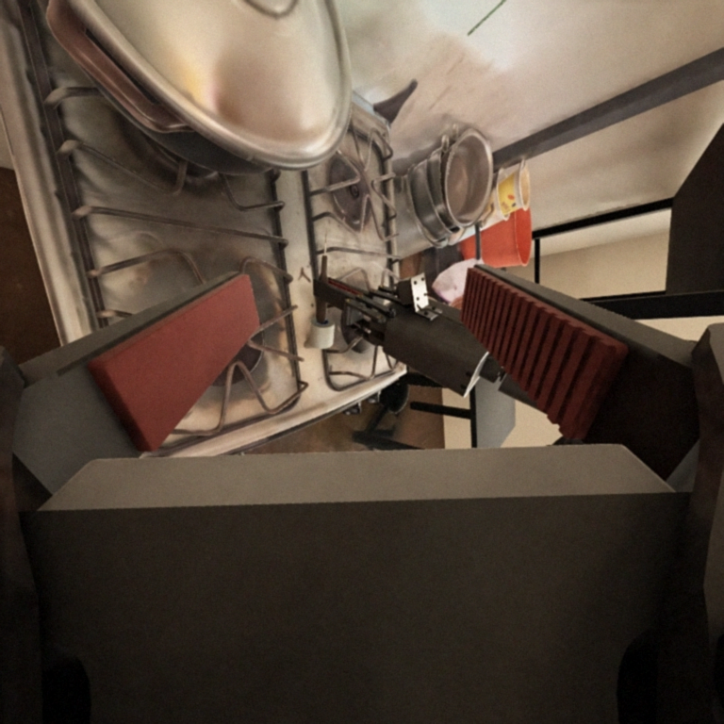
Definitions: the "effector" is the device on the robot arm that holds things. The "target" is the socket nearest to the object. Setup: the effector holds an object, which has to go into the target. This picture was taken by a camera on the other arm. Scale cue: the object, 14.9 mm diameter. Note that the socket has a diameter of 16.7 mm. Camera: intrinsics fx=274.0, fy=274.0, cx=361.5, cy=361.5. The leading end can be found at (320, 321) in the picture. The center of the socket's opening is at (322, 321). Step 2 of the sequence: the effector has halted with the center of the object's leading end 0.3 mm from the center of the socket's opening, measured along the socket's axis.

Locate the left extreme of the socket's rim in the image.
(316, 321)
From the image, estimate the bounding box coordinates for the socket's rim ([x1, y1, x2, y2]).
[316, 318, 328, 324]
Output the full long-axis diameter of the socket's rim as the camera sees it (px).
12
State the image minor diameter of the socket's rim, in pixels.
6
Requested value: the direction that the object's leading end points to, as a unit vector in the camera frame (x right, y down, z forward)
[-0.15, 0.78, 0.61]
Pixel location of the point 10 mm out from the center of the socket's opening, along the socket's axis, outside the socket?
(322, 315)
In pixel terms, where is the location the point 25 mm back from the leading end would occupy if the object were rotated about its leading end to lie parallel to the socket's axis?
(321, 305)
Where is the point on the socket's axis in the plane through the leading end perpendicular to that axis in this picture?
(322, 321)
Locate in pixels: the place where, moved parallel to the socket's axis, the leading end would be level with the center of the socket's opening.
(320, 321)
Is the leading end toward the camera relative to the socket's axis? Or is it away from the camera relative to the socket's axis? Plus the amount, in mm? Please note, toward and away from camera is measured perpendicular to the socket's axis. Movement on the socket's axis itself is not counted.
Unclear from this view: somewhere between 7 mm toward and 5 mm away. A closer look or another angle would help.
